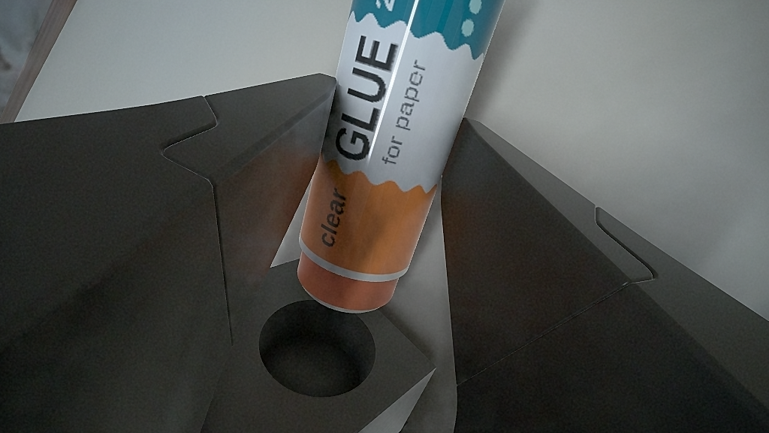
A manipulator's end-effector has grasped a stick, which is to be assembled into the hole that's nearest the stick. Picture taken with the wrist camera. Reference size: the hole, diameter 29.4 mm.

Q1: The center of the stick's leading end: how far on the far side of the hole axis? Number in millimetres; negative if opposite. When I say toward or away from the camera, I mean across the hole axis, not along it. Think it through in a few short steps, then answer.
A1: Leading end at (344, 286), hole at (319, 342)
Gap along the axis ≈ 11.2 mm
Pushed straight in, it lands at (335, 315)
Its miss has a component of 29.6 px to the far side
Scale that way ≈ 2.93 px/mm
Offset = 29.6 / 2.93 = 10.1 mm
So: 10.1
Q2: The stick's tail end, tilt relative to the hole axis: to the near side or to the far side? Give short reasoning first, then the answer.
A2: If it were straight, the stick would be seen about 49° from end-on
It's seen about 57° from end-on
Its tail end leans 57 - 49 = 8° to the far side, so its leading end points to the near side
So: far side
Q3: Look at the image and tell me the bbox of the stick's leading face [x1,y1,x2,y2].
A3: [299, 261, 386, 315]
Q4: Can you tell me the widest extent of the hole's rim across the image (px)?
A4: 118 px
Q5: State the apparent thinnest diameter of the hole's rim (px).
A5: 96 px
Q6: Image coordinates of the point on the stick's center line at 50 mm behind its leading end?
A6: (400, 94)
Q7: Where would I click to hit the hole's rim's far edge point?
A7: (332, 302)
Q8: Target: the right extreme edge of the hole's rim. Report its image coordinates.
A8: (375, 358)
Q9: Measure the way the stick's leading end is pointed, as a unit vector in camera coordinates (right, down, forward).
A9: [-0.28, 0.89, 0.36]
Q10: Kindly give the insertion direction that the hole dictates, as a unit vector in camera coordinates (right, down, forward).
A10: [-0.29, 0.83, 0.48]
